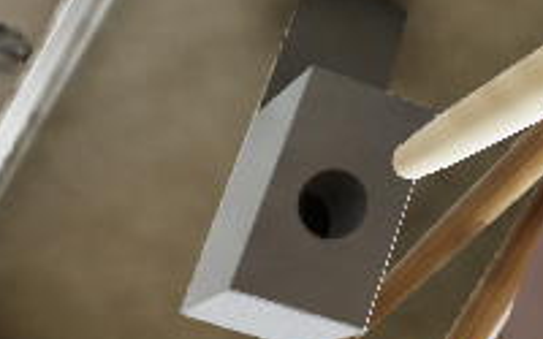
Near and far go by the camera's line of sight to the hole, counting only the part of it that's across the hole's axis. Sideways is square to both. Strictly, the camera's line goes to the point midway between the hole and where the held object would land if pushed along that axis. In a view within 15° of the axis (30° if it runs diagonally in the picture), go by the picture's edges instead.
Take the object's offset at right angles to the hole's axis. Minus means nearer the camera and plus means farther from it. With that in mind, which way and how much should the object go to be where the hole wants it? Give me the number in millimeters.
-3.2 mm
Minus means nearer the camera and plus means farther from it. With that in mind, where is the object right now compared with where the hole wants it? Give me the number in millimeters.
+3.2 mm
